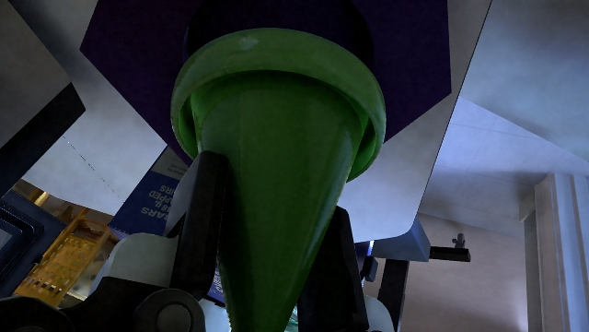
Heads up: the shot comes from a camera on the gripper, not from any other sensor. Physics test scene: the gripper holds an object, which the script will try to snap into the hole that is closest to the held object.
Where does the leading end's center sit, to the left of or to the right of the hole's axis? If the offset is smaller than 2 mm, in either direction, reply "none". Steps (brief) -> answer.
Leading end at (280, 114), hole at (279, 73)
Gap along the axis ≈ 27.3 mm
Pushed straight in, it lands at (279, 70)
Its miss has a component of 0.6 px to the left
Scale that way ≈ 2.5 px/mm
Offset = 0.6 / 2.5 = 0.2 mm
Answer: none
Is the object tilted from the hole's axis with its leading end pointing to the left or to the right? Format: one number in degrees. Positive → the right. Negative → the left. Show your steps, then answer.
Leading end at (280, 114)
50 mm back along its center line: (265, 256)
If it were straight, that would be at (282, 244)
The difference has a component of 18.4 px to the left
At about 3.89 px/mm, that's 18.4 / 3.89 = 4.7 mm
Its back end leans asin(4.7 / 50) = 5° that way, so its leading end points to the right
Answer: 5
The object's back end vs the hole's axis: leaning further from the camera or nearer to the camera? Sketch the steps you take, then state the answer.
If it were straight, the object would be seen about 39° from end-on
It's seen about 49° from end-on
Its back end leans 49 - 39 = 10° further from the camera, so its leading end points nearer to the camera
Answer: Further
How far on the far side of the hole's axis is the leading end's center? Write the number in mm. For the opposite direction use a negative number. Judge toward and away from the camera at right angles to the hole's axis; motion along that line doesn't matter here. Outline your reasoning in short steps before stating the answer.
Leading end at (280, 114), hole at (279, 73)
Gap along the axis ≈ 27.3 mm
Pushed straight in, it lands at (279, 70)
Its miss has a component of 3.0 px nearer to the camera
Scale that way ≈ 2.18 px/mm
Offset = 3.0 / 2.18 = 1.4 mm
Answer: -1.4
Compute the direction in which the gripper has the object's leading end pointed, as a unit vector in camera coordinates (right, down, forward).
[0.06, -0.84, 0.55]
